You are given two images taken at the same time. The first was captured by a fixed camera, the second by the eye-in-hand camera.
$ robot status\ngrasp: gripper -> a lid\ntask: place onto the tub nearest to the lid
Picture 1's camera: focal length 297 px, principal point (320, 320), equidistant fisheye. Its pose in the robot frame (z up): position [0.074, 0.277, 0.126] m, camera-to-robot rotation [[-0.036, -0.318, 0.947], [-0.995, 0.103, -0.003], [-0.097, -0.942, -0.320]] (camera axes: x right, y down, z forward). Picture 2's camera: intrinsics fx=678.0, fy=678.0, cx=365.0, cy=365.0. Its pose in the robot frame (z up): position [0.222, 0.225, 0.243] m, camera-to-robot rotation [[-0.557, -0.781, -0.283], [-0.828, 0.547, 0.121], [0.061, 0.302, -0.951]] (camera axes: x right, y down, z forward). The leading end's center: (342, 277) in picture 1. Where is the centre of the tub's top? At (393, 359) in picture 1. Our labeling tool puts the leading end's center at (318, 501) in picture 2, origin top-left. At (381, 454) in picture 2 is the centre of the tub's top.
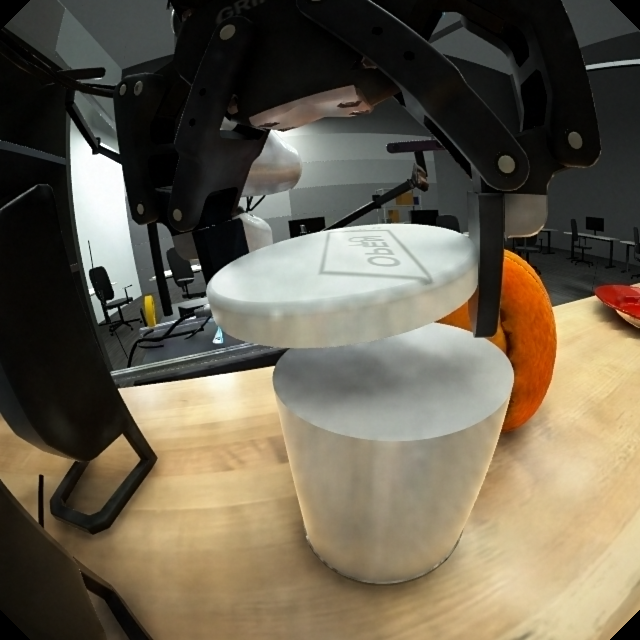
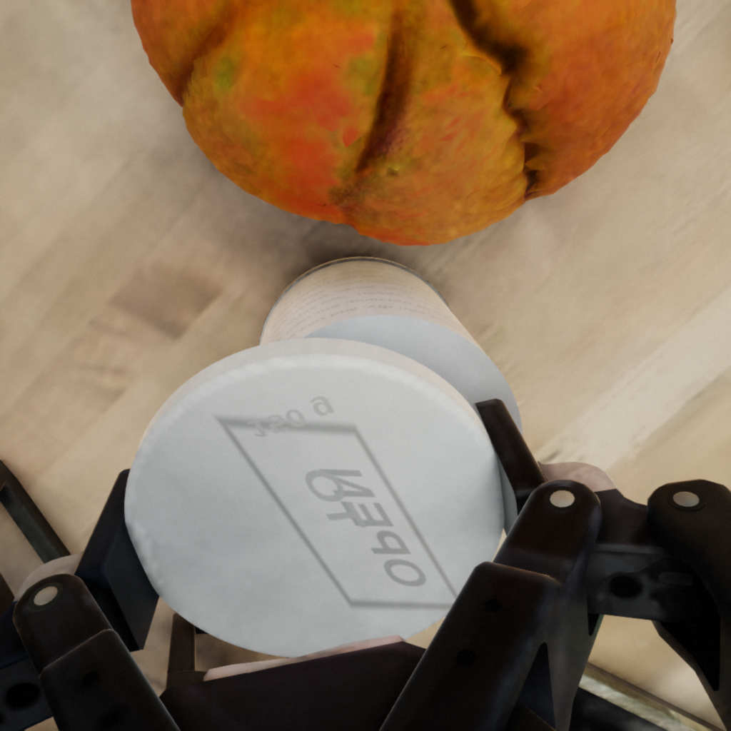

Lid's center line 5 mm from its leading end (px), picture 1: (339, 261)
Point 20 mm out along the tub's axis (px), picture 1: (392, 295)
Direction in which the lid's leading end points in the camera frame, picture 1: [0.18, 0.88, 0.43]
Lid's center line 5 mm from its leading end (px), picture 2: (318, 516)
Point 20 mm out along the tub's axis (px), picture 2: (388, 492)
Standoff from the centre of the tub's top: 24.6 mm
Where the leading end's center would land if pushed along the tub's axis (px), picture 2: (318, 453)
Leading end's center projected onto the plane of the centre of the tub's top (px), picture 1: (347, 351)

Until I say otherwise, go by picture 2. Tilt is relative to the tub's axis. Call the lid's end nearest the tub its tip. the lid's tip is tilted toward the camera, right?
yes

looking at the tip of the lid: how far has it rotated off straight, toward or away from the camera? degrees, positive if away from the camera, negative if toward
-9°

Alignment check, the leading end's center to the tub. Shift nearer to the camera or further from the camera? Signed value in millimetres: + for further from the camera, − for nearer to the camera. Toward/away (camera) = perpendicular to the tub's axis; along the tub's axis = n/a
1.9

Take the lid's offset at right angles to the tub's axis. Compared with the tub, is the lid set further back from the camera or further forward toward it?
Further forward

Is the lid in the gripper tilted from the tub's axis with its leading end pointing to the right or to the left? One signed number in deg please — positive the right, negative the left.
1

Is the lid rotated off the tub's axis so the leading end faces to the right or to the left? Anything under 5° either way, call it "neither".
neither
